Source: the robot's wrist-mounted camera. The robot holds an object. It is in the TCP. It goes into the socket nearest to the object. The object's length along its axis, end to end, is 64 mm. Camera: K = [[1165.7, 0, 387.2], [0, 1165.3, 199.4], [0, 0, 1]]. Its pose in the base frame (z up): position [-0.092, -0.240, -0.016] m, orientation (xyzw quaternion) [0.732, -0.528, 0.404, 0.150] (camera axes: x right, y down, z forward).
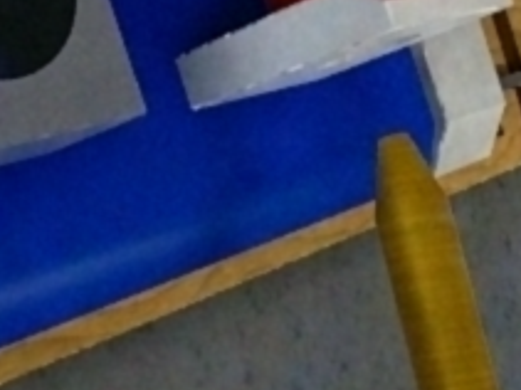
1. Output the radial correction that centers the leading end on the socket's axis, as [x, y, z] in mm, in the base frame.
[1.2, -1.5, -0.9]
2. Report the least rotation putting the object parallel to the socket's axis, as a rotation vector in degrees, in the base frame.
[3, -4, 10]
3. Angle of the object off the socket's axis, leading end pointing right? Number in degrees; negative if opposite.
2.4
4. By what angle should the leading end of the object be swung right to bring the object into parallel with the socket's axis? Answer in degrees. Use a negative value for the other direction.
-2.4
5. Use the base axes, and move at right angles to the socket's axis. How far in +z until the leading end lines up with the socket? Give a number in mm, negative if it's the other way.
-1
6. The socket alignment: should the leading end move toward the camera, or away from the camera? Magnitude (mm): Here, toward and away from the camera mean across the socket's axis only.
Can't tell exactly from this view: somewhere between 12 mm toward and 7 mm away. I'd look again from closer, or from another side.
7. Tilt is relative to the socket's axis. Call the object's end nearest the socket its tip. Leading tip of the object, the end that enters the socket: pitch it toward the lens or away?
Toward the lens
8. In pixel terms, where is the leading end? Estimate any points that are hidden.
x=392, y=137
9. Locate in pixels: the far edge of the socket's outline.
x=371, y=52
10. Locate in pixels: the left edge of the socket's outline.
x=324, y=63
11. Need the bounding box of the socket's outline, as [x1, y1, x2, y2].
[325, 35, 415, 63]
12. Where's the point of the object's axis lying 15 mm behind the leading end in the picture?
x=428, y=276
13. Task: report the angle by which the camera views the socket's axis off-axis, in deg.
86.6
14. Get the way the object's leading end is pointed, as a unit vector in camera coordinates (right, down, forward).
[-0.25, -0.96, 0.12]
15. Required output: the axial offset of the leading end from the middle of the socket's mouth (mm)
9
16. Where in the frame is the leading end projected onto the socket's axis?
x=396, y=135
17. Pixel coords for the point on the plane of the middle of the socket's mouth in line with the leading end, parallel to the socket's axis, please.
x=366, y=49
